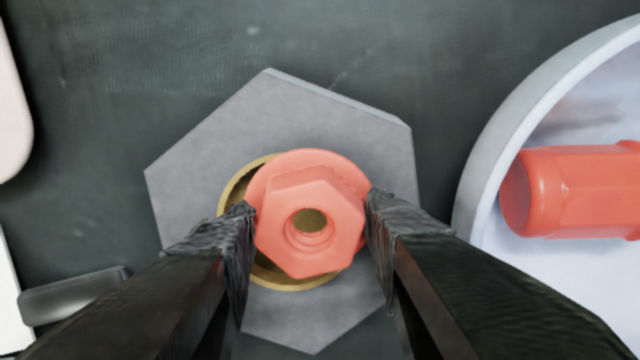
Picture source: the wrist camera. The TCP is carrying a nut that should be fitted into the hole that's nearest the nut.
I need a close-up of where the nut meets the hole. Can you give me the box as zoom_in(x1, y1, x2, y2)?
zoom_in(150, 30, 470, 350)
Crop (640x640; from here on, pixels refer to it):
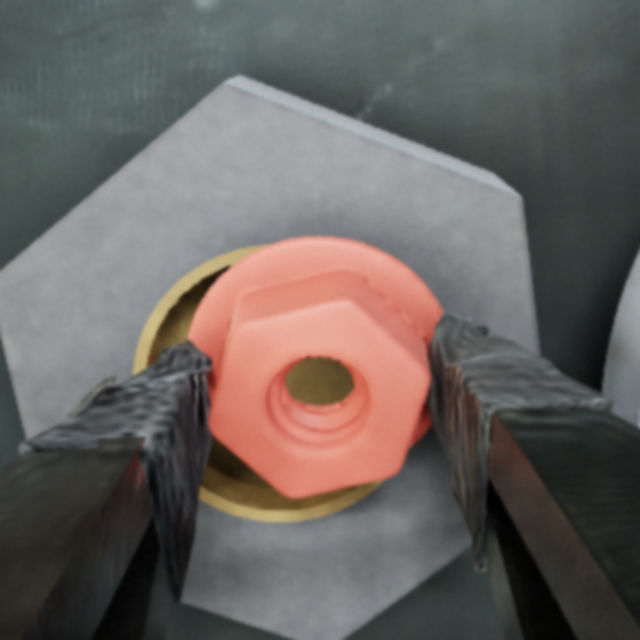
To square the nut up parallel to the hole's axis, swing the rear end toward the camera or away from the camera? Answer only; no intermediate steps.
toward
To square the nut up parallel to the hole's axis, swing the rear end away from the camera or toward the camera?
toward
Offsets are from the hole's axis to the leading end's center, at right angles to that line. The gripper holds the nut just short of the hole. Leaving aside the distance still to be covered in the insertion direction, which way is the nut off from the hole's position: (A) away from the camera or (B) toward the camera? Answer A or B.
B
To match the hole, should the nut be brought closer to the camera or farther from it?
Farther
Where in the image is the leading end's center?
[319, 359]
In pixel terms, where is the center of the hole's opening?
[279, 388]
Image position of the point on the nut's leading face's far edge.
[309, 474]
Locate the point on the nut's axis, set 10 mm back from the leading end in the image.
[318, 394]
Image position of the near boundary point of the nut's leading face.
[331, 234]
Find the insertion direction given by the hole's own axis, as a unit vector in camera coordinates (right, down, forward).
[-0.01, -0.25, 0.97]
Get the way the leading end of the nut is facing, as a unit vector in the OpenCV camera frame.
[-0.01, -0.36, 0.93]
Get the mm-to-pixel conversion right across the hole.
7.0
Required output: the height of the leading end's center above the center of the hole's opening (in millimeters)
10.9 mm
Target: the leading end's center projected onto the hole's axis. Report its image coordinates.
[275, 415]
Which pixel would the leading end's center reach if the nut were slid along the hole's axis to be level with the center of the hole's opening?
[320, 336]
